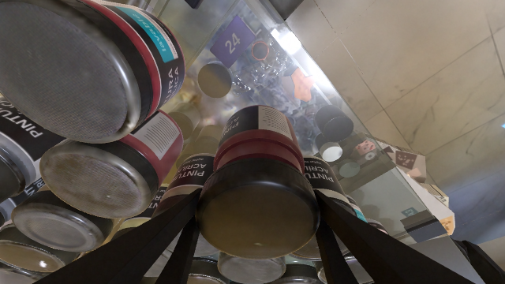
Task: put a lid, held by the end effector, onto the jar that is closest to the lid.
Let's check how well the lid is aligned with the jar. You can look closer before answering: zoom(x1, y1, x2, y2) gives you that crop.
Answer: zoom(170, 100, 330, 260)
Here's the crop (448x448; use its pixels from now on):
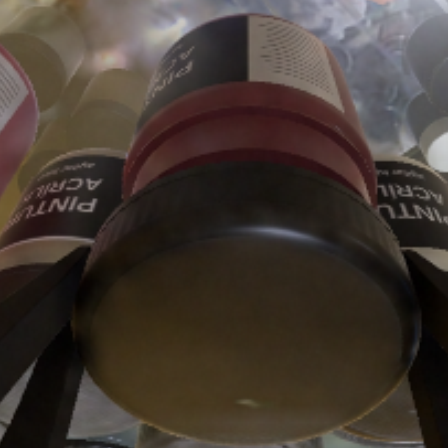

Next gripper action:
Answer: Tilt the lid's back end 4 degrees farther from the camera, pivoting on its leading end. Shift the lid 1.0 mm right. Then guide it straight on.

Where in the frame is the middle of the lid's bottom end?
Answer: (245, 292)

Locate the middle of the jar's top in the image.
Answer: (249, 251)

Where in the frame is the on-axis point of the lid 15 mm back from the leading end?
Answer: (245, 353)

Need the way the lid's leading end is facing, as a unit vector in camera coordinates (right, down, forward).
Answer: [0.02, -0.47, 0.88]

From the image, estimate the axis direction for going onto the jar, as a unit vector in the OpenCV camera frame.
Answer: [0.02, -0.54, 0.84]

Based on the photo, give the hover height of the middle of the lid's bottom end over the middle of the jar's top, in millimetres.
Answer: 11.6 mm

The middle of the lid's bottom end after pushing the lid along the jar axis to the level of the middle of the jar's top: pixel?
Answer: (245, 252)
